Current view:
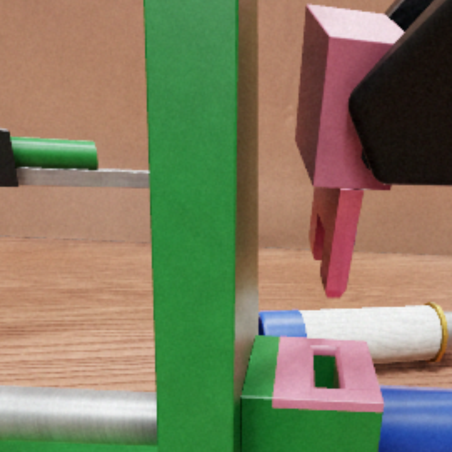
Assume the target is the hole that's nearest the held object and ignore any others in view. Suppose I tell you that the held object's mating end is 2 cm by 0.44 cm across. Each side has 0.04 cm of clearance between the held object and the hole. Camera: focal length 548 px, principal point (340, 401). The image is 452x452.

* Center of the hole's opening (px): (326, 365)
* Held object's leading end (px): (325, 273)
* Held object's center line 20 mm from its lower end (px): (338, 181)
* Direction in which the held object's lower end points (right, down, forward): [-0.14, 0.70, 0.70]
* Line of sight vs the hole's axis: 67°
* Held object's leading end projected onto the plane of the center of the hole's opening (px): (320, 342)
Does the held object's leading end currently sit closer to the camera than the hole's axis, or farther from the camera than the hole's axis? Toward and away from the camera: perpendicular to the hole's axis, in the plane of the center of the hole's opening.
Farther
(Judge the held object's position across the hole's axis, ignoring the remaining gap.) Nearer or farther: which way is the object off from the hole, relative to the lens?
Farther
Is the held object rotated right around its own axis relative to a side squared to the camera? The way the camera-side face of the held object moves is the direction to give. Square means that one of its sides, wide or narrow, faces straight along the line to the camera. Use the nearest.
Yes
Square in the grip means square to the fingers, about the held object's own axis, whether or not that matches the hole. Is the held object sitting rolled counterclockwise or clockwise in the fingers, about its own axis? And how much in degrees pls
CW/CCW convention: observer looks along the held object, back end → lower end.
9° counterclockwise
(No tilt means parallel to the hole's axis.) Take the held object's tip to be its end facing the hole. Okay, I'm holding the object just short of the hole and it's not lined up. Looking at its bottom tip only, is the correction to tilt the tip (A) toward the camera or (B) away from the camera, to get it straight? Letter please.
A
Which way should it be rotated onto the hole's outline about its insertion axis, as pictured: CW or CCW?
CW
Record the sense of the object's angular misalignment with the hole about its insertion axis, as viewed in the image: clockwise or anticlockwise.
anticlockwise
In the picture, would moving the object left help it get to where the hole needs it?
No
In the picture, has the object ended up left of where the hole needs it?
Yes
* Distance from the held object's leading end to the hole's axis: 13.3 mm
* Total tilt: 19°
